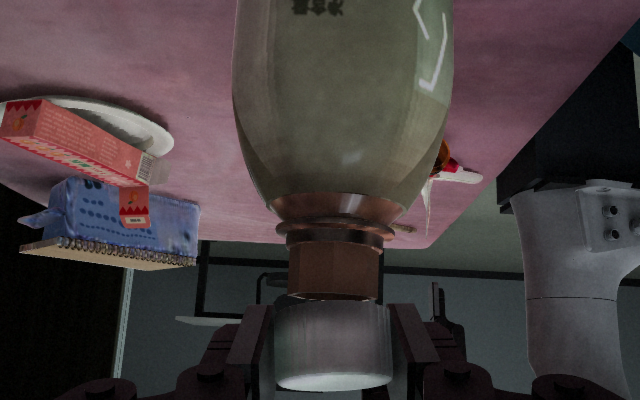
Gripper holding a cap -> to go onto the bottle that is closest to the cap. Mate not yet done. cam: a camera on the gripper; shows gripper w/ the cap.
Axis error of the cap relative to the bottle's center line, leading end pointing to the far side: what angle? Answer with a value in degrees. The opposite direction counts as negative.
10

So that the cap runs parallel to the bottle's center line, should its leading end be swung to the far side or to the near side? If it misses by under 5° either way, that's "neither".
near side

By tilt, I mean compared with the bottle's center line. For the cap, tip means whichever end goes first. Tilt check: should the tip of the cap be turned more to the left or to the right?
right

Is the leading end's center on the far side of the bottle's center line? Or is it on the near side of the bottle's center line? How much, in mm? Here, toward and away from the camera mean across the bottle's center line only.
Hard to tell from this view: probably between 9 mm to the near side and 3 mm to the far side. I'd look again from closer, or from another side.

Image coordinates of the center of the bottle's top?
(332, 297)

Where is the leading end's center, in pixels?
(332, 315)

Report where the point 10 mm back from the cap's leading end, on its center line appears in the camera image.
(333, 356)

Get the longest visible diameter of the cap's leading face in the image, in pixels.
116

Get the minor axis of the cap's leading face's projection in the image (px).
29

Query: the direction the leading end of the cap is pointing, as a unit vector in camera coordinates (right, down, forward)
[-0.03, -0.91, 0.42]

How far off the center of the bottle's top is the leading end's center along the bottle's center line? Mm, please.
5 mm

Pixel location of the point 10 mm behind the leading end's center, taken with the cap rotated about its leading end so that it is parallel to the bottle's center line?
(330, 357)

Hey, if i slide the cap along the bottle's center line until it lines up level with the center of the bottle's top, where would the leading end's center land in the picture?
(333, 294)

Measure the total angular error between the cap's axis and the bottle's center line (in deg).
11
